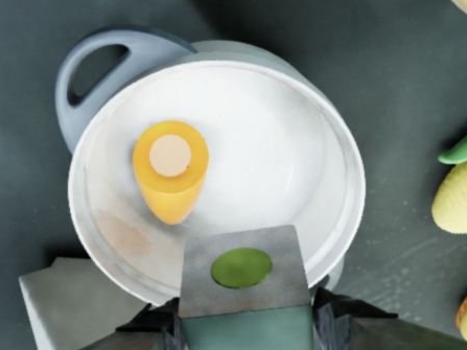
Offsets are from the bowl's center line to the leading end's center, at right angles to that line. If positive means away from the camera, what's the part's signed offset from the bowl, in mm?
-1 mm

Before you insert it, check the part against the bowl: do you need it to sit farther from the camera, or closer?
Farther

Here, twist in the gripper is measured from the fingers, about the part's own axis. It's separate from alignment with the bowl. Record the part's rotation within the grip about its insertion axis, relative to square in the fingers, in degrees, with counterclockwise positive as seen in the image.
+8°

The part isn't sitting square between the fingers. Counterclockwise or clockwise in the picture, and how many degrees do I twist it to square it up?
Clockwise, 8°

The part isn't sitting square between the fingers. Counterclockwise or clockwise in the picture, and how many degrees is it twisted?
Counterclockwise, 8°

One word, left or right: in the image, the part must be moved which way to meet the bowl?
left
